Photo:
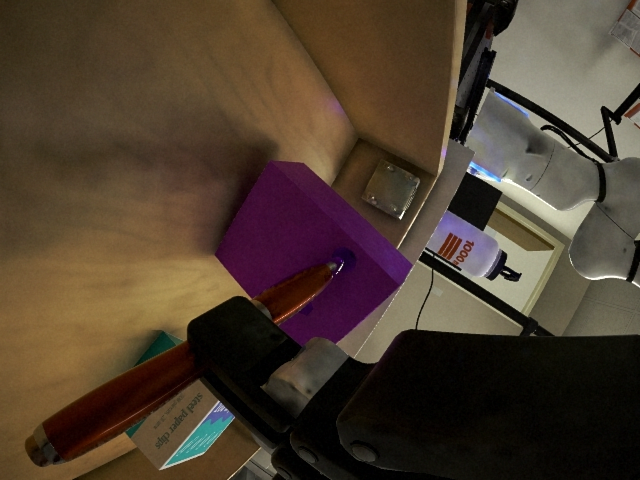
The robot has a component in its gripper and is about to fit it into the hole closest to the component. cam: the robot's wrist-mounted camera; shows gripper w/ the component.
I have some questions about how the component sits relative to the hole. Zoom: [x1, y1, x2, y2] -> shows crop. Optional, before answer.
[270, 210, 380, 320]
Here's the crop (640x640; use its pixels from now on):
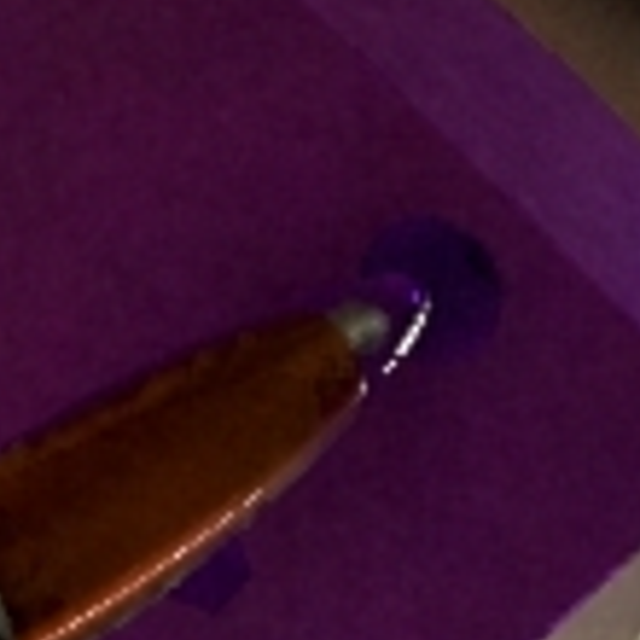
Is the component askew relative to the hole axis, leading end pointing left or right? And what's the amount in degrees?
right, 7 deg
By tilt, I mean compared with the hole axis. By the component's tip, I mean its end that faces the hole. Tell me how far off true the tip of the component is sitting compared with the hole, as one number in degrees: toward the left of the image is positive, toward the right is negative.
-7°
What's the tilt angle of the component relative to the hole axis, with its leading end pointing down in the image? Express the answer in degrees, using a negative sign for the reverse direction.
-7
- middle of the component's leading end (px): (410, 297)
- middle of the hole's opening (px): (428, 292)
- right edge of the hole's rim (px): (501, 301)
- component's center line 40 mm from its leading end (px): (85, 514)
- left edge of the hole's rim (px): (357, 283)
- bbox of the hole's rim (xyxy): [358, 216, 501, 366]
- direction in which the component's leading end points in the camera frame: [0.55, -0.28, 0.78]
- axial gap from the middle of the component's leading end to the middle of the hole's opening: 2.1 mm
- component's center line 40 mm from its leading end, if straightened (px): (150, 461)
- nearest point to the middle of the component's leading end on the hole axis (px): (418, 298)
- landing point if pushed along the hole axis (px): (420, 291)
